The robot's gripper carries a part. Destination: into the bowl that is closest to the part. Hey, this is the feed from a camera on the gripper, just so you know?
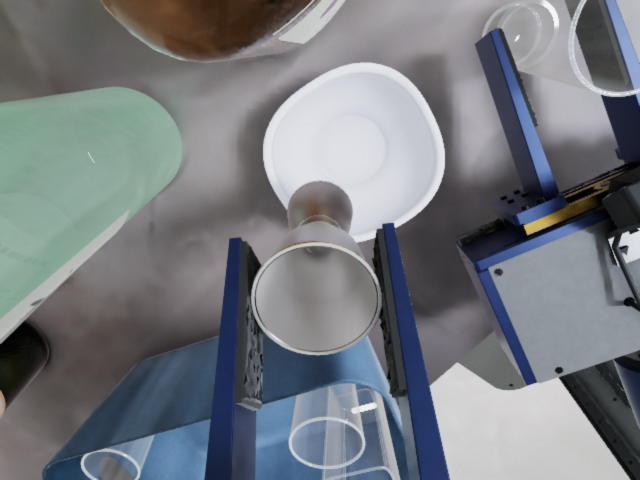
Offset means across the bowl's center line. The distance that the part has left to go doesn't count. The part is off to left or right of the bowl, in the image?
Left
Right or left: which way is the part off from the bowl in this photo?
It's off to the left.
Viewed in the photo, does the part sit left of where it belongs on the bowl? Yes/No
Yes
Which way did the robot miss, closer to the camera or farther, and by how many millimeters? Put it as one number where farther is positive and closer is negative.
+16.1 mm
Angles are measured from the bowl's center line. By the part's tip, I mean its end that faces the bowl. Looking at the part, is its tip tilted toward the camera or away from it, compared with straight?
away
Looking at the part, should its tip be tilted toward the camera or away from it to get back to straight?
toward
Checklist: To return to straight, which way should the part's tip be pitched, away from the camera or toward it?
The tip should be pitched 2.7° toward the camera.
